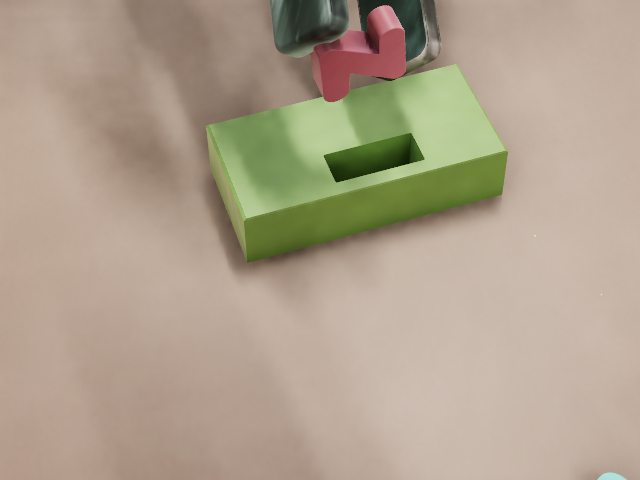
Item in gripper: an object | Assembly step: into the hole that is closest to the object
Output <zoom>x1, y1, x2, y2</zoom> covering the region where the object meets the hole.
<zoom>240, 0, 530, 290</zoom>
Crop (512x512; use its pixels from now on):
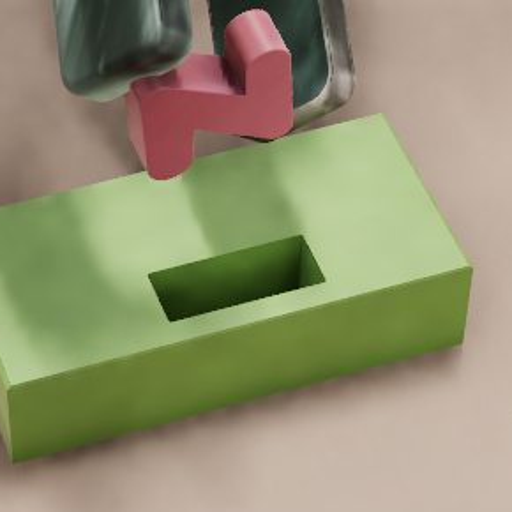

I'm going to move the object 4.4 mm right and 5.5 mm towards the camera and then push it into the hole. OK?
No. Swing the object's upper end 3 deg right and 9 deg away from the camera, pivoting on its lower end. Roll it 3 deg clockwise, as seen from its upper end. Then make that move, and push it straight in.

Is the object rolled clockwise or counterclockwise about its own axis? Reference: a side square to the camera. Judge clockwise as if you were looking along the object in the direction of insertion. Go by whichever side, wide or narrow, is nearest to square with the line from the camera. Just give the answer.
Counterclockwise

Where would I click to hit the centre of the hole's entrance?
[236, 277]

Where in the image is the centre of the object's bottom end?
[211, 141]

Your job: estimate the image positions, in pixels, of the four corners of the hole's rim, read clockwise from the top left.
[146, 273], [302, 234], [327, 281], [169, 322]

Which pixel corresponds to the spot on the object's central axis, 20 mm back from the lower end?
[206, 59]

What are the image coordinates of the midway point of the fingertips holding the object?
[199, 99]

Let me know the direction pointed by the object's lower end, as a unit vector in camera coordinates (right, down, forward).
[0.06, 0.50, 0.86]

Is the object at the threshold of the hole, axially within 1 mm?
No

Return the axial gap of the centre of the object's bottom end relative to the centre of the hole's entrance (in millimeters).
24.8 mm

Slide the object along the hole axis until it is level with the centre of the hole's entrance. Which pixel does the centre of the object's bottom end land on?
[210, 252]

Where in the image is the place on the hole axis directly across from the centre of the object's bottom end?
[239, 167]
